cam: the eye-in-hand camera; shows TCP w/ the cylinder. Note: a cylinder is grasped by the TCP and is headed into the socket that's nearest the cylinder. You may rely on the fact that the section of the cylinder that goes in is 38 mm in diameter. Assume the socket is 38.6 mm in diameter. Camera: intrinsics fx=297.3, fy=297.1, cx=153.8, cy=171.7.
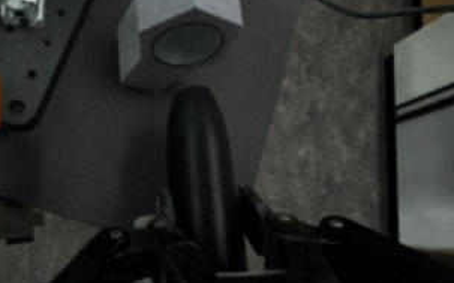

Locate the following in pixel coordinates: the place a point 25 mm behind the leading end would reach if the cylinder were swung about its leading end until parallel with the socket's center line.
(196, 133)

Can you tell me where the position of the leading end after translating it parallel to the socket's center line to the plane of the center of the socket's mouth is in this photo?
(188, 60)

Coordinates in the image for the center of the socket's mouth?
(187, 46)

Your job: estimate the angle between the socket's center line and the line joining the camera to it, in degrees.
58

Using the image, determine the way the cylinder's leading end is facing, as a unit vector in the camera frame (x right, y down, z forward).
[-0.06, -0.96, 0.27]

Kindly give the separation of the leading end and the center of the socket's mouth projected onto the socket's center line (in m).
0.023

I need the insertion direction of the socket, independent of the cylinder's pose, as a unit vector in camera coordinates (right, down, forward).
[-0.08, -0.98, 0.17]

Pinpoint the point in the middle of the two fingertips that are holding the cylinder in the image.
(201, 202)

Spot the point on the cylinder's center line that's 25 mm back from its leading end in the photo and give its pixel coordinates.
(196, 132)

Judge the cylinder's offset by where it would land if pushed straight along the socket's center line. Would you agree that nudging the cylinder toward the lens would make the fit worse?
No

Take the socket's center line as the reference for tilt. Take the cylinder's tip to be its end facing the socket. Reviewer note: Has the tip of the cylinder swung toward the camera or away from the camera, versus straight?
The tip has swung 6° away from the camera.

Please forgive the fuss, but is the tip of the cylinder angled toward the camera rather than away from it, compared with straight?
No

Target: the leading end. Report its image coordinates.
(192, 95)
